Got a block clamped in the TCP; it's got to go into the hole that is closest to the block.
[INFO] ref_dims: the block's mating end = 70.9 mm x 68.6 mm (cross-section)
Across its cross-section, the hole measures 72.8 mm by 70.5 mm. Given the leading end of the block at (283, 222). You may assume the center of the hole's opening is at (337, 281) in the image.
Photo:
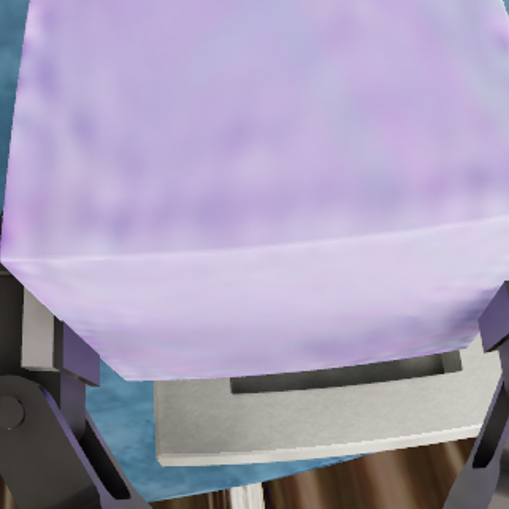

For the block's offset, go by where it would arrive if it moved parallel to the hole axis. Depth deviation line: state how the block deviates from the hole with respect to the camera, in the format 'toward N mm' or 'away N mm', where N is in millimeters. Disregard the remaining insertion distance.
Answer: toward 21 mm
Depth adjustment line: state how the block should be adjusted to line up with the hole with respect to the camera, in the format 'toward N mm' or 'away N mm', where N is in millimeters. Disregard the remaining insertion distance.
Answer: away 21 mm
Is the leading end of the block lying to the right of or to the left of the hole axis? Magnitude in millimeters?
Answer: Left, 19 mm
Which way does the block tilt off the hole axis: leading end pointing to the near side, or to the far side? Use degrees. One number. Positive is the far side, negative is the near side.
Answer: 3
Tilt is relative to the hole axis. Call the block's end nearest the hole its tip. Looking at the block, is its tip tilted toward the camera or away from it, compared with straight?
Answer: away
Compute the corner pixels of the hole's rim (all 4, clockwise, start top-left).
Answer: (218, 190), (425, 179), (463, 371), (231, 394)
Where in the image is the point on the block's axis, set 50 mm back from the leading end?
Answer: (270, 105)
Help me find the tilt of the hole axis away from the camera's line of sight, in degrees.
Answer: 21°
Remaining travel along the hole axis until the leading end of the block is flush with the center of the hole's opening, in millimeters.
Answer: 79 mm
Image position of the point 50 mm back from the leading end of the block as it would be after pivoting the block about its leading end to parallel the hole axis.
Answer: (309, 104)
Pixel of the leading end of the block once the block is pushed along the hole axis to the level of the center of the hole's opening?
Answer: (260, 319)
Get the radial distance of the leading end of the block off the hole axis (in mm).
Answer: 28 mm
